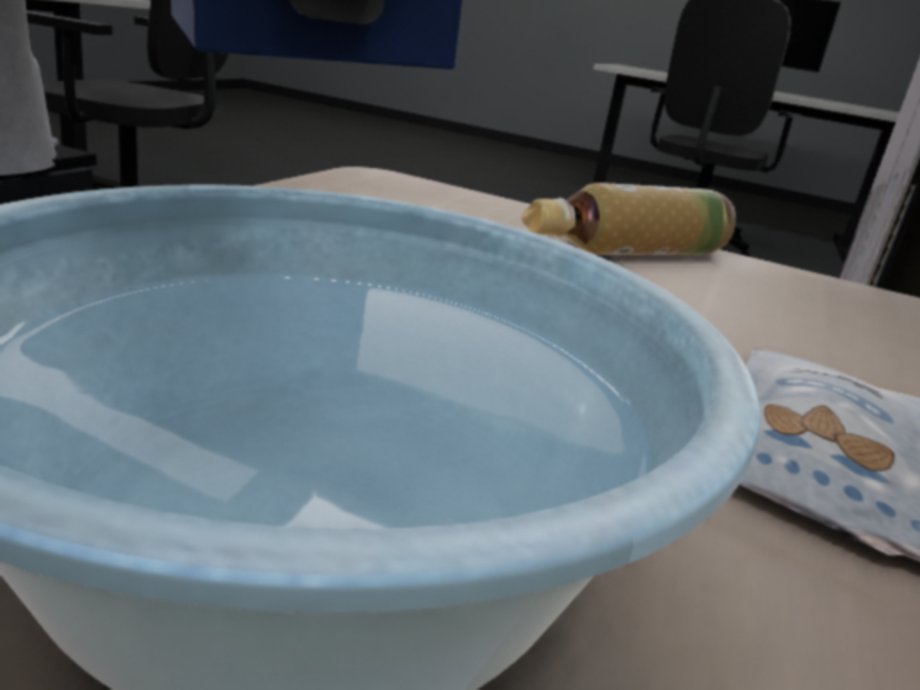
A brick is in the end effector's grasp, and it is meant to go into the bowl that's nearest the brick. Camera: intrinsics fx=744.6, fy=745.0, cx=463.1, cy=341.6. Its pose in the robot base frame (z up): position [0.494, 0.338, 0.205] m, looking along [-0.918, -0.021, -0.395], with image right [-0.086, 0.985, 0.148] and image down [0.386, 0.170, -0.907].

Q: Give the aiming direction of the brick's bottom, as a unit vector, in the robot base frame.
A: [-0.07, 0.02, -1.00]
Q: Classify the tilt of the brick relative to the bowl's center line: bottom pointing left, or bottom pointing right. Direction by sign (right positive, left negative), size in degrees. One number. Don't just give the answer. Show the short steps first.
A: Bottom at (305, 42)
10 mm back along its center line: (306, 4)
If it were straight, that would be at (308, 4)
The difference has a component of 1.2 px left
At about 3.7 px/mm, that's 1.2 / 3.7 = 0.3 mm
Its top leans asin(0.3 / 10) = 2° that way, so its bottom points right
=> 2
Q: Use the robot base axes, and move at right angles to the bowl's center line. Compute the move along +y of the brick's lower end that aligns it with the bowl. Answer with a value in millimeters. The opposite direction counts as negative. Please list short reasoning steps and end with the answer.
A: Move right ≈ 13.9 mm, along [-0.24, 0.97, 0.00]
Move to the far side ≈ -10.4 mm, along [-0.97, -0.24, 0.00]
y: 13.9 × 0.97 + -10.4 × -0.24 = 16.0 mm
=> 16.0
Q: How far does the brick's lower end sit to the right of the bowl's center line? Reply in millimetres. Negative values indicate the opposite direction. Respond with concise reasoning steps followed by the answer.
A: Bottom at (305, 42), bowl at (332, 327)
Gap along the axis ≈ 83.2 mm
Pushed straight in, it lands at (289, 311)
Its miss has a component of 43.8 px left
Scale that way ≈ 3.14 px/mm
Offset = 43.8 / 3.14 = 13.9 mm
=> -13.9
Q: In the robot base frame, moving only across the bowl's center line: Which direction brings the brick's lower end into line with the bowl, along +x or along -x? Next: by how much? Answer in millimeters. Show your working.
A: Move right ≈ 13.9 mm, along [-0.24, 0.97, 0.00]
Move to the far side ≈ -10.4 mm, along [-0.97, -0.24, 0.00]
x: 13.9 × -0.24 + -10.4 × -0.97 = 6.8 mm
=> +x, 6.8 mm
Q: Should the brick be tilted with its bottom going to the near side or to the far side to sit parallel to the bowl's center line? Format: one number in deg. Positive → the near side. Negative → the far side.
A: 4
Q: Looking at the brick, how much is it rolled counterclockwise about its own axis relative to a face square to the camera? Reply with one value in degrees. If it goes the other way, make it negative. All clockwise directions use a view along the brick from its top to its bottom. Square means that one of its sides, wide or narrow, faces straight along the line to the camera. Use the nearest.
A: 13
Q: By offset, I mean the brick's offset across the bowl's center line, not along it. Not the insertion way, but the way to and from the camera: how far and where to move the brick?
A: 10.4 mm closer to the camera
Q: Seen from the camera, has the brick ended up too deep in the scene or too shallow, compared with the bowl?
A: Too deep
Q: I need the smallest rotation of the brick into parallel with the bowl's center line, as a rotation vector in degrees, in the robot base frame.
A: [-1, -4, 0]
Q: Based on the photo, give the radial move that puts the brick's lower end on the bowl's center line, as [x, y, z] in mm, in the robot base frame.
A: [6.7, 16.0, 0.0]
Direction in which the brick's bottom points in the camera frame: [-0.13, 0.88, 0.46]
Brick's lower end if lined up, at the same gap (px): (355, 52)
